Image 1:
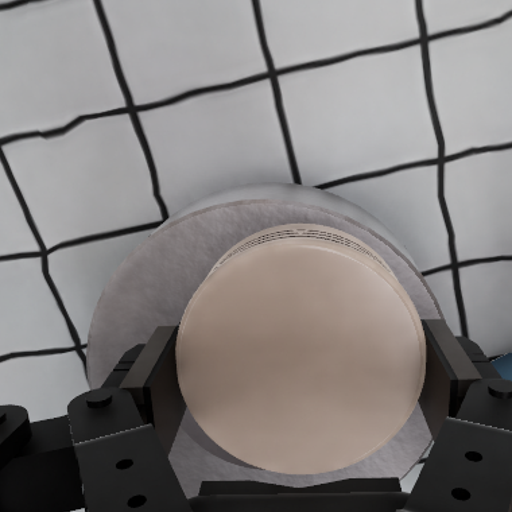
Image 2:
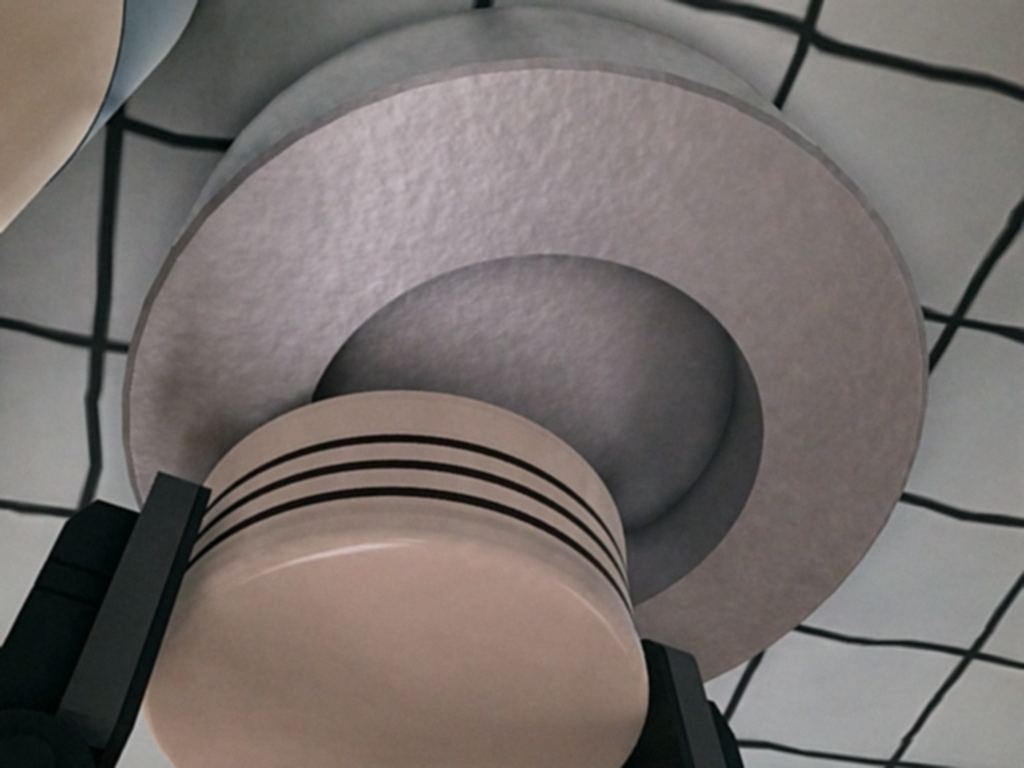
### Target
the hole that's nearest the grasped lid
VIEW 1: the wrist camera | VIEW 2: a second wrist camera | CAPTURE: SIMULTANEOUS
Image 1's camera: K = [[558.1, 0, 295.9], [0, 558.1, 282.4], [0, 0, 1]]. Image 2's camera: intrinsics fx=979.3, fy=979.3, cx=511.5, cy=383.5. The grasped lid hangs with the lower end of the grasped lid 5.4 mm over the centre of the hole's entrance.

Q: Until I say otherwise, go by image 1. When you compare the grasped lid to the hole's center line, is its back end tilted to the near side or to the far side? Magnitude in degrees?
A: near side, 4.7°

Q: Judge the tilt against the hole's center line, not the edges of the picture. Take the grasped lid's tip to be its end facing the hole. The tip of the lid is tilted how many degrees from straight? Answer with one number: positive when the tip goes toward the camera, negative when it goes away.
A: -4.7°

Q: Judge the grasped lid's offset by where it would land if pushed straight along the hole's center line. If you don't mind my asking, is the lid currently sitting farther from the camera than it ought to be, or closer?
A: closer

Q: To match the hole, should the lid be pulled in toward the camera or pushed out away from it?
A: Pushed out
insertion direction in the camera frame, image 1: [0.02, -0.33, 0.94]
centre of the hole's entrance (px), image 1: (268, 381)
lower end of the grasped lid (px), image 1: (301, 329)
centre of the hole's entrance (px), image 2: (535, 466)
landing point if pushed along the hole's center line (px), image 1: (301, 322)
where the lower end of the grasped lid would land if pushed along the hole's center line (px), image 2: (410, 539)
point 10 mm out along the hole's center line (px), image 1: (266, 397)
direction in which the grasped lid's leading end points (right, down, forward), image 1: [0.01, -0.25, 0.97]
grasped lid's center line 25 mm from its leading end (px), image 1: (300, 362)
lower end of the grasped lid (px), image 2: (409, 563)
